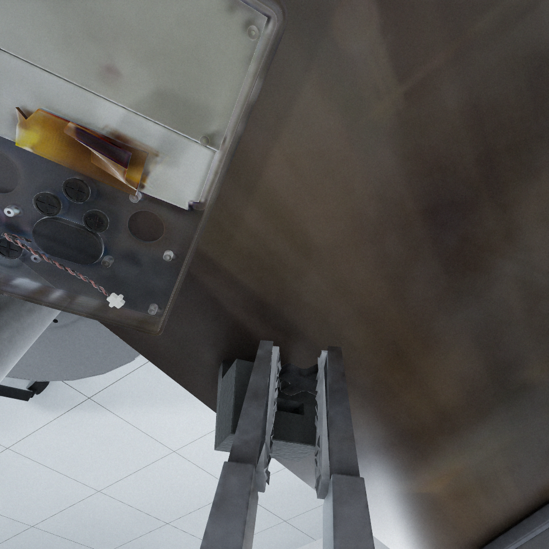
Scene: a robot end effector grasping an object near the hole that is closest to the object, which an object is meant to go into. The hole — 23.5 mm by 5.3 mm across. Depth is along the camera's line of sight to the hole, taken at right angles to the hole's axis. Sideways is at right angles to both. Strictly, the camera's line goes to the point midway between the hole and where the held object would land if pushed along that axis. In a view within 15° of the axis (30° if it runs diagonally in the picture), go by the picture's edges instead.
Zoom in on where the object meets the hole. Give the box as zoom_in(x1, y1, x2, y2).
zoom_in(190, 330, 330, 470)
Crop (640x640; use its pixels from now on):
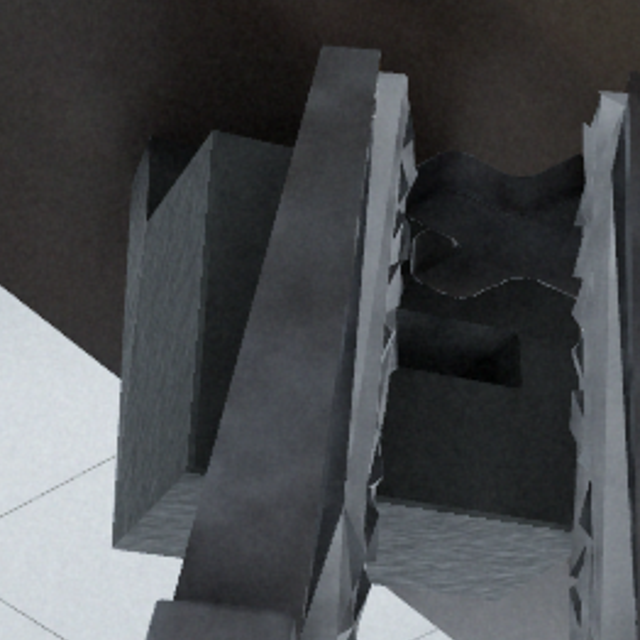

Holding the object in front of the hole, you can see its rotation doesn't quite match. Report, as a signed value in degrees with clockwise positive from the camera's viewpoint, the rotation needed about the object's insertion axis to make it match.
-3 degrees

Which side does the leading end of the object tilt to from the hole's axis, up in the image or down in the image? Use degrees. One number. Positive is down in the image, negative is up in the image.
-13

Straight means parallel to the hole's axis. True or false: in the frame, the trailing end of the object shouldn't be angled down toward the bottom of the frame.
True

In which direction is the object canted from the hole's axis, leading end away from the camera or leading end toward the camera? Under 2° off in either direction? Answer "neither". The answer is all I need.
toward

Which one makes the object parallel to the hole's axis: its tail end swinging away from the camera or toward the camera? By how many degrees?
9° toward
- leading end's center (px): (432, 270)
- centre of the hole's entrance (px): (405, 338)
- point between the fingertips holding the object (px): (498, 136)
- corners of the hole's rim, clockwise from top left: (284, 285), (518, 332), (522, 389), (282, 344)
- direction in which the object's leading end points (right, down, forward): [-0.66, 0.51, 0.55]
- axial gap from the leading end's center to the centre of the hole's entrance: 9.3 mm
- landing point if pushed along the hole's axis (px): (386, 315)
